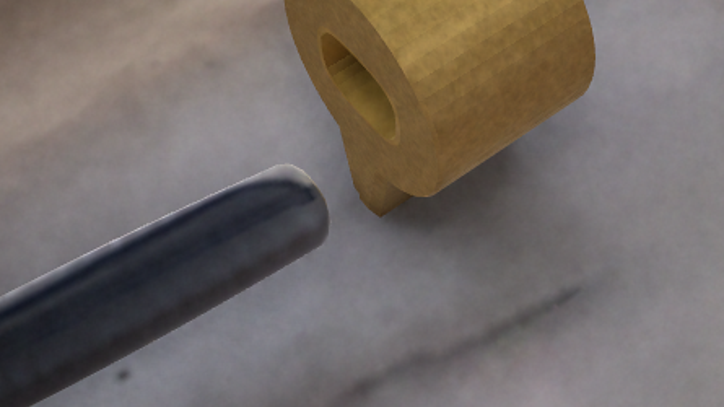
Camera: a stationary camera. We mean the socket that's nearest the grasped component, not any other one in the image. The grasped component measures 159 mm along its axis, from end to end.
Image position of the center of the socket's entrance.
(357, 86)

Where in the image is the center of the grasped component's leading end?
(320, 194)

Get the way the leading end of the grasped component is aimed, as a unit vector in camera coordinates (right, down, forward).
[0.86, -0.45, 0.23]

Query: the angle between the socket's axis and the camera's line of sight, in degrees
71

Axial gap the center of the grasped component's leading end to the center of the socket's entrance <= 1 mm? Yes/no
no

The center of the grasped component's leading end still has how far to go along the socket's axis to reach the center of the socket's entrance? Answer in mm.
13.8 mm

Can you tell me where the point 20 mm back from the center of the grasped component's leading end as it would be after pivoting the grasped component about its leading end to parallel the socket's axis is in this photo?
(192, 275)

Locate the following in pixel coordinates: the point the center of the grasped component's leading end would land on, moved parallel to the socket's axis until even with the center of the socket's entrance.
(402, 141)

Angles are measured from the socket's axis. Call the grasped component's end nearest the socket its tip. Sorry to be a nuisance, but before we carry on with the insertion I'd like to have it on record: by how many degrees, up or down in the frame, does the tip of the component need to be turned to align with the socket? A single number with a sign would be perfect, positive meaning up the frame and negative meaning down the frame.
+5°

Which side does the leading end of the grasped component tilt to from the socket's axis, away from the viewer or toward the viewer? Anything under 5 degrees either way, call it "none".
toward

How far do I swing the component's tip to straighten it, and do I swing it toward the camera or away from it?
7°, away from the camera

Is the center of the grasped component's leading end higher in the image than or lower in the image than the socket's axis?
lower

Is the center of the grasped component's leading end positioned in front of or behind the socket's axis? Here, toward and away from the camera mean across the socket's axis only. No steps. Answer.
in front
